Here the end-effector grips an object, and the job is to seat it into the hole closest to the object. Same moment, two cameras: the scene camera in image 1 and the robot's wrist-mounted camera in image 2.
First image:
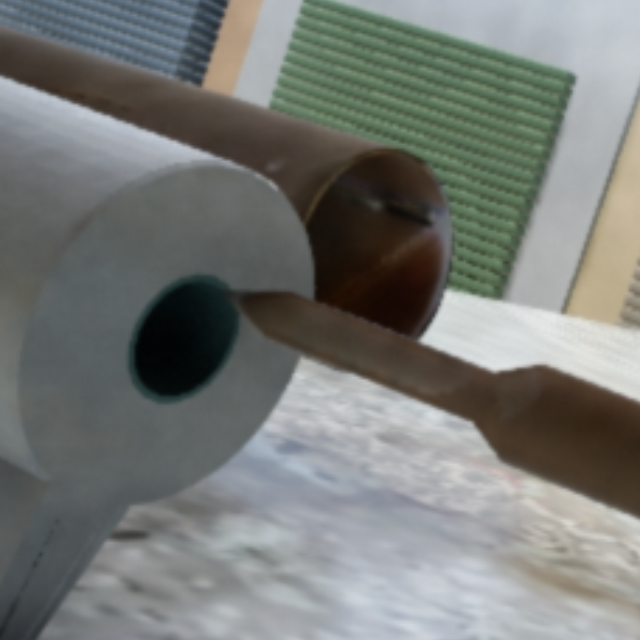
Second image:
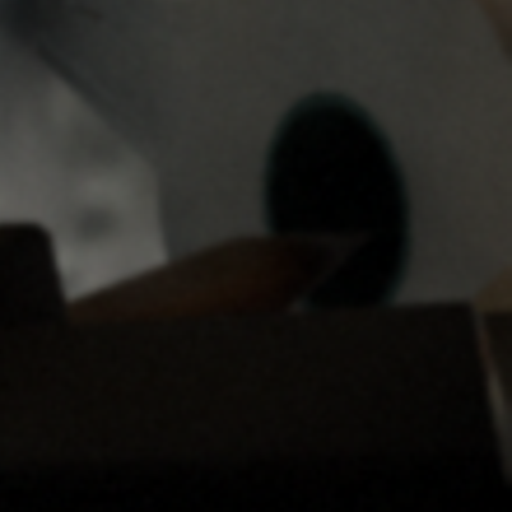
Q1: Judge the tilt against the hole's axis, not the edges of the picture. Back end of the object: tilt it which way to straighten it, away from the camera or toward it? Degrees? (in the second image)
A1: Toward the camera, 3.5°
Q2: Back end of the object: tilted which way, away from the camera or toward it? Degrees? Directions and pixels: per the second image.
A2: Away from the camera, 3.5°
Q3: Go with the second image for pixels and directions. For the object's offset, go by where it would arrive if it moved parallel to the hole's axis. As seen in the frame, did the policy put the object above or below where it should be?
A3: Below
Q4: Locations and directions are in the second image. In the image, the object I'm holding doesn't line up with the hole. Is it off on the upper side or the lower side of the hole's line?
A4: lower
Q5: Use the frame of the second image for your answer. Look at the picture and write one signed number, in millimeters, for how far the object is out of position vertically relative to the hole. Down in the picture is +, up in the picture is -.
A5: +1.5 mm
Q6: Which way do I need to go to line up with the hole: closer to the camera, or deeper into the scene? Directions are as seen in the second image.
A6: Deeper into the scene.
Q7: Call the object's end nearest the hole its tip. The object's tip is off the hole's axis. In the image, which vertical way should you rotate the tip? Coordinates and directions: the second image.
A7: Down
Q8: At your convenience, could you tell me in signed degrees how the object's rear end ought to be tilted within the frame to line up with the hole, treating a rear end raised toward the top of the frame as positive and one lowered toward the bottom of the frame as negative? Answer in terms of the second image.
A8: +10.0°
